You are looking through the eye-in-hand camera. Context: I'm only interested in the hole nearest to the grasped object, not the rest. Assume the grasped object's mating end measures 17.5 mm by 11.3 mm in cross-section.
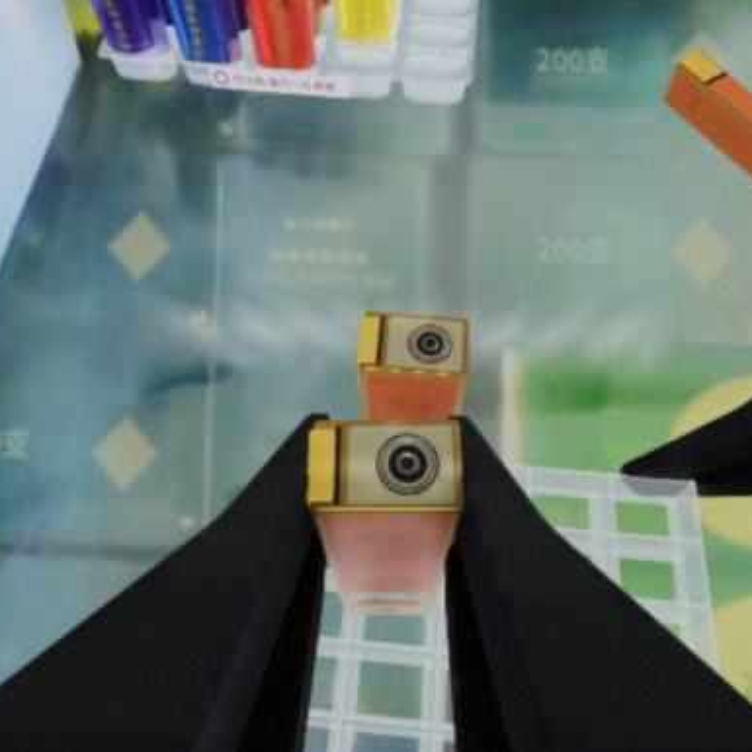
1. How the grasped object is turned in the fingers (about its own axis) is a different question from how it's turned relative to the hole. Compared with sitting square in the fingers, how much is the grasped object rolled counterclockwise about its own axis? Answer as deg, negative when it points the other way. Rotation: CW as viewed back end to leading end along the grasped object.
1.9
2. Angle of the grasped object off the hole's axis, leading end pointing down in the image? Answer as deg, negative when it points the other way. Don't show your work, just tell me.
-3.0
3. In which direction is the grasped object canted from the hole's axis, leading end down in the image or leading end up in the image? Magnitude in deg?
3.0 degrees up
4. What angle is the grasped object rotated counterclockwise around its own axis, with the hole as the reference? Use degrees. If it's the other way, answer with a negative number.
5.5
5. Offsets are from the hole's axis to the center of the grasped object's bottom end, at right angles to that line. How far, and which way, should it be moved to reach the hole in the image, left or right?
1.7 mm right
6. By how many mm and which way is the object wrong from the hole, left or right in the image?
1.7 mm left
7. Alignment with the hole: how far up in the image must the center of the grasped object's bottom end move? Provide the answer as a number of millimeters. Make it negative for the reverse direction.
-2.4
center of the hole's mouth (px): [396, 610]
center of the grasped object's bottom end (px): [388, 586]
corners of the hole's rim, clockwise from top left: [357, 575], [440, 583], [437, 647], [350, 639]
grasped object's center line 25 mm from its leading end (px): [388, 561]
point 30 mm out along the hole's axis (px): [398, 577]
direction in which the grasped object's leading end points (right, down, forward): [0.00, 0.51, 0.86]
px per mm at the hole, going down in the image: 4.9
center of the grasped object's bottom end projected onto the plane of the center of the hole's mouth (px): [388, 598]
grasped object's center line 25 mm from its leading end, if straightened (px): [389, 553]
